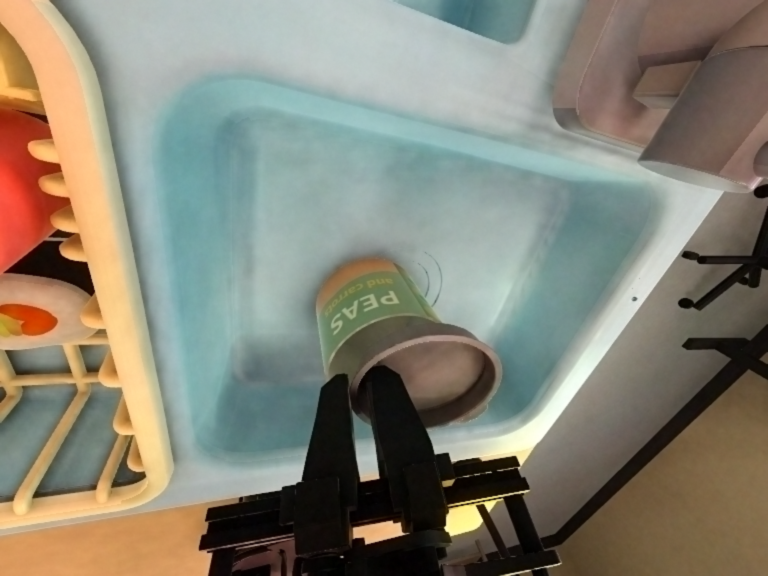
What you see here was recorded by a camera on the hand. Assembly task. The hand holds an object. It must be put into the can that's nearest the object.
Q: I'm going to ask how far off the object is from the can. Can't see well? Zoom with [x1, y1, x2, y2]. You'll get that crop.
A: [290, 230, 550, 490]
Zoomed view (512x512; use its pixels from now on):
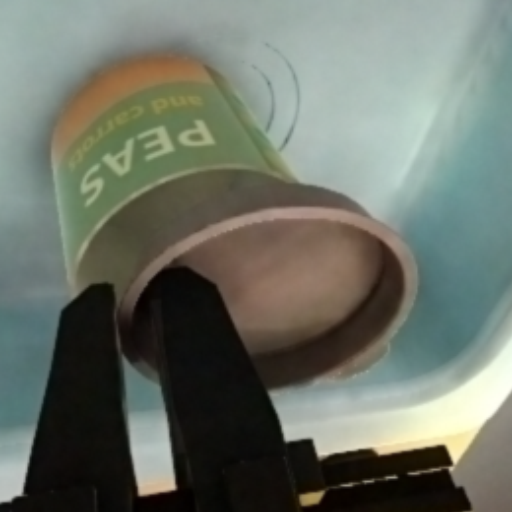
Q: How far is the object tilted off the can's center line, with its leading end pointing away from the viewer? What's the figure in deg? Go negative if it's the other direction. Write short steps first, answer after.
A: Leading end at [258, 278]
10 mm back along its center line: [268, 315]
If it were straight, that would be at [274, 312]
The difference has a component of 0.5 px away from the viewer
At about 2.79 px/mm, that's 0.5 / 2.79 = 0.2 mm
Its back end leans asin(0.2 / 10) = 1° that way, so its leading end points toward the viewer
So: -1
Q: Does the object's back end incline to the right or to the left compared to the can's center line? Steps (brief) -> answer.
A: Leading end at [258, 278]
10 mm back along its center line: [268, 315]
If it were straight, that would be at [274, 312]
The difference has a component of 6.7 px to the left
At about 4.58 px/mm, that's 6.7 / 4.58 = 1.5 mm
Its back end leans asin(1.5 / 10) = 9° that way, so its leading end points to the right
So: Left
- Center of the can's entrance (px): [201, 270]
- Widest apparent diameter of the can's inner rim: 254 px
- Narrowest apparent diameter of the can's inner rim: 171 px
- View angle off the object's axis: 53 degrees
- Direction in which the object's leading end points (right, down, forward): [-0.13, -0.58, 0.80]
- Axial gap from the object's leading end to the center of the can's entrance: 7.8 mm
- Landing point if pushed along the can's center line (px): [246, 254]
